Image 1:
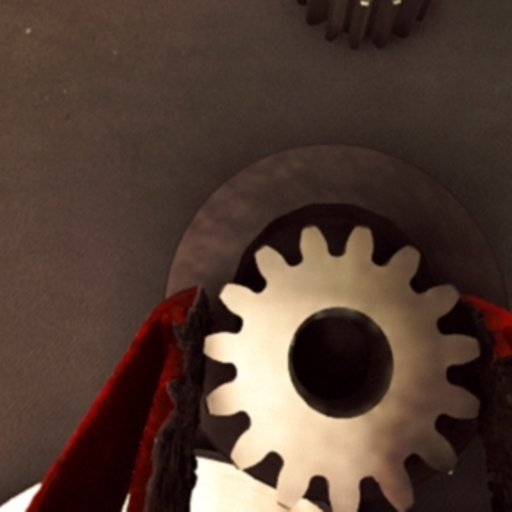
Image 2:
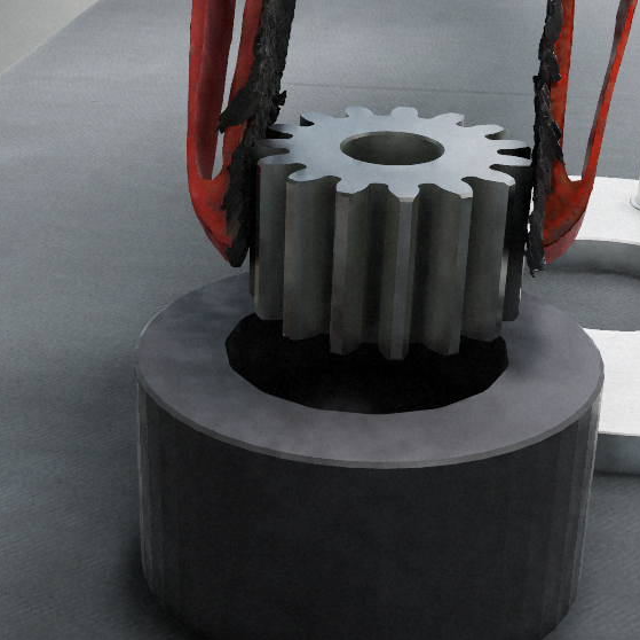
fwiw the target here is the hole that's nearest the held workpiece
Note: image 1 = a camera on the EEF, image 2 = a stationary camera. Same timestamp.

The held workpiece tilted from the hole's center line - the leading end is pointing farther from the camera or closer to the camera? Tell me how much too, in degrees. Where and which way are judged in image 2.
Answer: farther, 0.7 degrees
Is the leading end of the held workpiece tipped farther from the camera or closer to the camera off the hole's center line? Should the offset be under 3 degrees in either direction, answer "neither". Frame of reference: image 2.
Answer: neither
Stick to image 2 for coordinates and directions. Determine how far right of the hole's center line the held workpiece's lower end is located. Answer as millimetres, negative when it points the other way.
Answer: 2
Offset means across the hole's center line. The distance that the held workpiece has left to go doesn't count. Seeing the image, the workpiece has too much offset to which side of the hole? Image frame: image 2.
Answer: The right
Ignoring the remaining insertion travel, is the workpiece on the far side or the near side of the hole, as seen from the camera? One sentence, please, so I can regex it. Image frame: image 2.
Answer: It is on the far side.
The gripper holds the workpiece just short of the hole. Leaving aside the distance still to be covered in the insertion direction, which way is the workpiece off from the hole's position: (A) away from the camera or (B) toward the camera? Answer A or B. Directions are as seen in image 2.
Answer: A
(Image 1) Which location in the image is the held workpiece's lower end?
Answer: (330, 357)
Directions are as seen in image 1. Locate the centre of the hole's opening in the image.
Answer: (334, 305)
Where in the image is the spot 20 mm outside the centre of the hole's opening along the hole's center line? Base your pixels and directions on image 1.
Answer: (343, 298)
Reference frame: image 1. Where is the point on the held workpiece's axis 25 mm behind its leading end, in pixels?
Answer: (340, 361)
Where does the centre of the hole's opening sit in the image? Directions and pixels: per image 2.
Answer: (365, 347)
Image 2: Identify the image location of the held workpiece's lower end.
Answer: (382, 299)
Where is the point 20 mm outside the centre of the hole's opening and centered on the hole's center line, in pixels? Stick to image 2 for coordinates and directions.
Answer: (370, 225)
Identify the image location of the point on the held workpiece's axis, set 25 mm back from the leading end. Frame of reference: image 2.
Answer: (392, 148)
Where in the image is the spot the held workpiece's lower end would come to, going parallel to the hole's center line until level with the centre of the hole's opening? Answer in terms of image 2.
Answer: (381, 321)
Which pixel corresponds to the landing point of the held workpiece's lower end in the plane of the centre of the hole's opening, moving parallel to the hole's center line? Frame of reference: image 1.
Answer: (329, 356)
